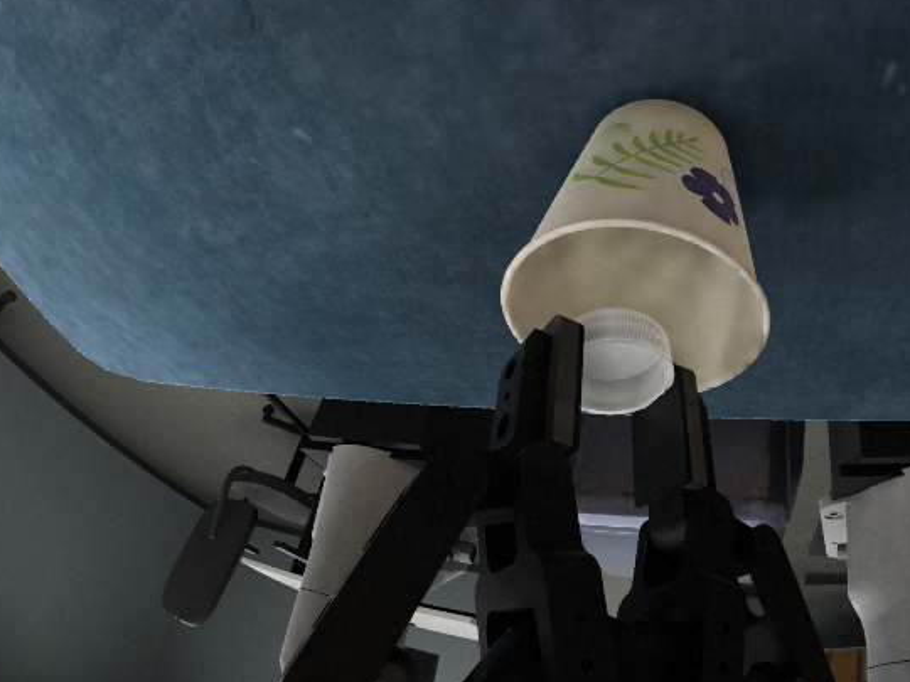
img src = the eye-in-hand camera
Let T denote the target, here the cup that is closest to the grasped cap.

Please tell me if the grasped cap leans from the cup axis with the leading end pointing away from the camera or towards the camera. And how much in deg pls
away, 5°
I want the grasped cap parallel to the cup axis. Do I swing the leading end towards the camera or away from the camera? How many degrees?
towards, 5°
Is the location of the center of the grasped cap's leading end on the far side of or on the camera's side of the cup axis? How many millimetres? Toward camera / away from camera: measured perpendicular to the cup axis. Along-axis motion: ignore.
far side, 6 mm
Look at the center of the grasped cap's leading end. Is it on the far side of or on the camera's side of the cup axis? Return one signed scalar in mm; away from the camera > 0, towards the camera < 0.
6
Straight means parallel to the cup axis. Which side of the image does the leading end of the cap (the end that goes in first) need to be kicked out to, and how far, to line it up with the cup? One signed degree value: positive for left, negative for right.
-10°
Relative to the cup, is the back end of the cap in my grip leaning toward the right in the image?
Yes
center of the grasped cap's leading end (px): (611, 343)
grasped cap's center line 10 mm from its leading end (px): (613, 371)
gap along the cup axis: 3 mm
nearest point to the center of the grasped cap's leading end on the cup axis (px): (631, 333)
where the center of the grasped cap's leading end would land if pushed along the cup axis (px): (613, 335)
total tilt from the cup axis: 12°
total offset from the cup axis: 8 mm
